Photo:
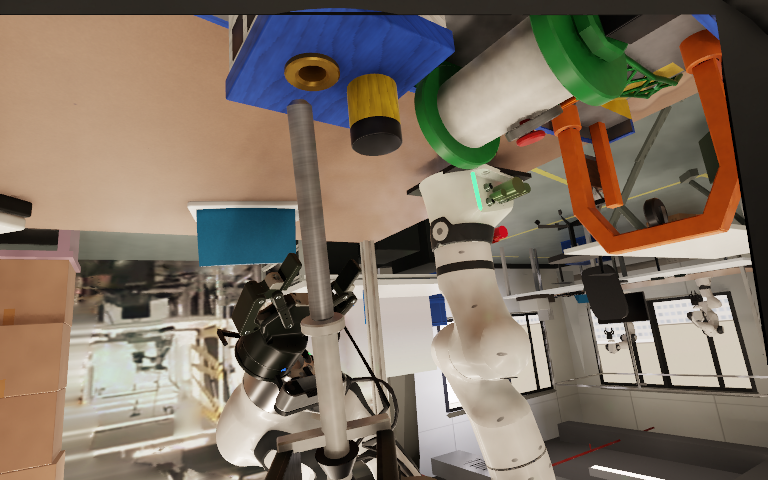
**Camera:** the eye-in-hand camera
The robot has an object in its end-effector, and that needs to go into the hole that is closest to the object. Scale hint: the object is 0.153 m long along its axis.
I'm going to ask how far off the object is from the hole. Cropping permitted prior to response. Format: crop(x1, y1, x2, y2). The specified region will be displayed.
crop(220, 40, 370, 190)
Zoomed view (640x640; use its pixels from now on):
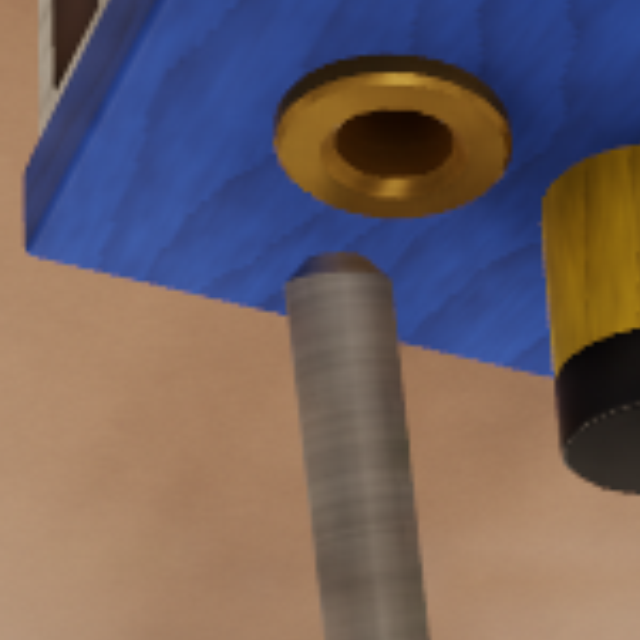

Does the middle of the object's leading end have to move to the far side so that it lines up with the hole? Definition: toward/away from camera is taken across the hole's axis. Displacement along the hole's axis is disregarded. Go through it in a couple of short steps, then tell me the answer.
Leading end at (335, 258), hole at (395, 155)
Gap along the axis ≈ 4.5 mm
Pushed straight in, it lands at (332, 204)
Its miss has a component of 50.0 px to the far side
Scale that way ≈ 8.06 px/mm
Offset = 50.0 / 8.06 = 6.2 mm
Answer: no

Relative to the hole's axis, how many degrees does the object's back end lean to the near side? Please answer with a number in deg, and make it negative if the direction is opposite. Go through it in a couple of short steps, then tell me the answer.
If it were straight, the object would be seen about 58° from end-on
It's seen about 78° from end-on
Its back end leans 78 - 58 = 20° to the far side, so its leading end points to the near side
Answer: -20

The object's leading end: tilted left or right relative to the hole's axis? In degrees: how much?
3 degrees left

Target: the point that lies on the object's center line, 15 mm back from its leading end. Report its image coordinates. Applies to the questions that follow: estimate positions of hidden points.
(357, 462)

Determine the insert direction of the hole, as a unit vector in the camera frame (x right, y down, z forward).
[-0.09, -0.97, 0.22]

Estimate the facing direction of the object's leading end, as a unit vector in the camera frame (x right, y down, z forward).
[-0.09, -0.99, -0.13]
